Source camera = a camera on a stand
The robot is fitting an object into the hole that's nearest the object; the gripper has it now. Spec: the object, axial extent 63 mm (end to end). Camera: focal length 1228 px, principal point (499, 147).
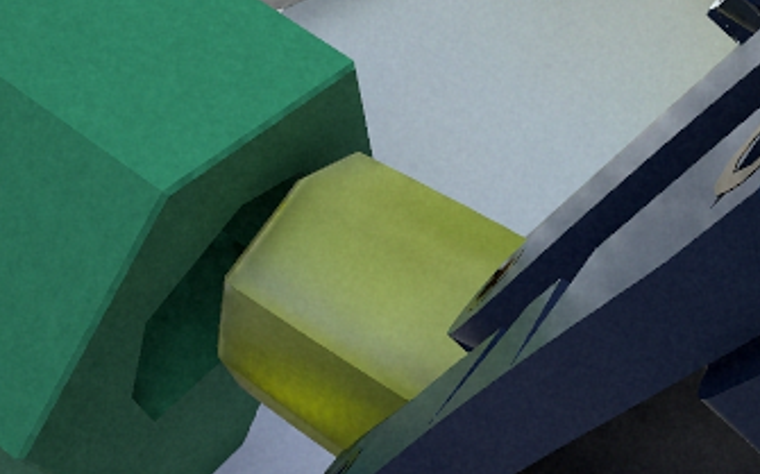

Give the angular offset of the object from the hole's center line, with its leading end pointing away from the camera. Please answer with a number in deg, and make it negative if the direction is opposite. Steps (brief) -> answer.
If it were straight, the object would be seen about 72° from end-on
It's seen about 66° from end-on
Its rear end leans 72 - 66 = 6° toward the camera, so its leading end points away from the camera
Answer: +6
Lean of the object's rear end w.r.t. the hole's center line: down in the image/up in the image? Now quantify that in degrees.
Up, 2 deg
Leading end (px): (293, 260)
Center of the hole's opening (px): (228, 292)
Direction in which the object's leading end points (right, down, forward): [-0.83, -0.47, 0.31]
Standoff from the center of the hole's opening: 4.5 mm
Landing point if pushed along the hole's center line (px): (264, 240)
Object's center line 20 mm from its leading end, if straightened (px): (426, 354)
